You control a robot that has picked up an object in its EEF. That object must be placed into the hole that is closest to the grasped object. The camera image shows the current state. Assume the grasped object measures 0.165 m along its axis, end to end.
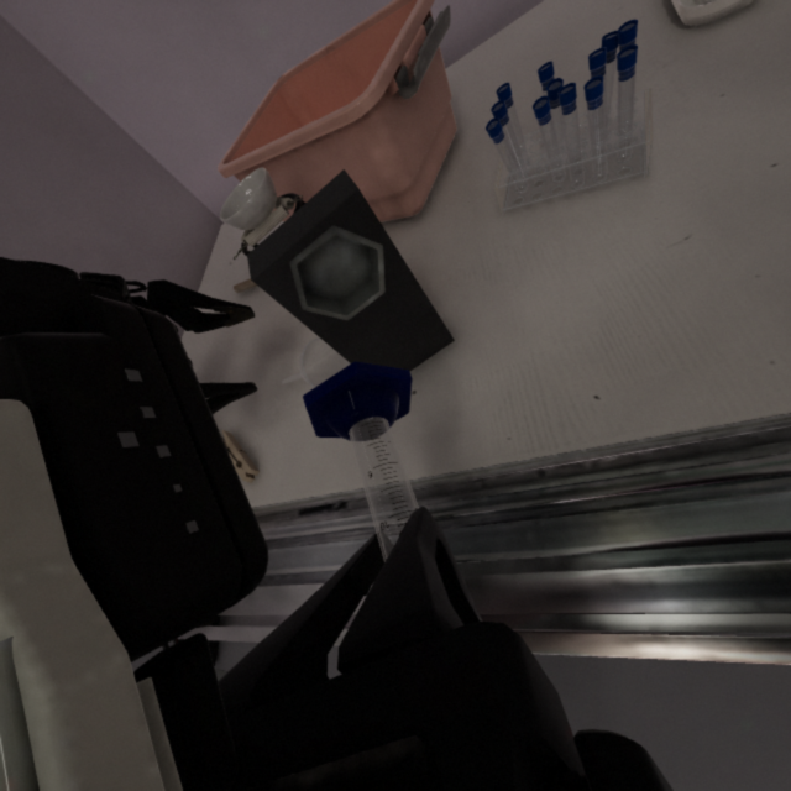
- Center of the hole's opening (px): [341, 278]
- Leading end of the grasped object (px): [359, 400]
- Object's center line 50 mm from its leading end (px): [389, 493]
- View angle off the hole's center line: 32°
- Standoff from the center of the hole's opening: 109.3 mm
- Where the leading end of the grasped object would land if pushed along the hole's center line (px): [316, 286]
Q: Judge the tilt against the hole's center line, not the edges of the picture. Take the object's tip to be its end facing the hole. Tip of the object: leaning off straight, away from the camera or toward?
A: Toward
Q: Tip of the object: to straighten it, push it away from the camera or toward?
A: Away
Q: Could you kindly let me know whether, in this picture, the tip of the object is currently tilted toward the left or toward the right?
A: The tip is tilted toward the right.
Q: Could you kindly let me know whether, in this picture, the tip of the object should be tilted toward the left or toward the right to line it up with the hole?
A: The tip should be tilted toward the left.
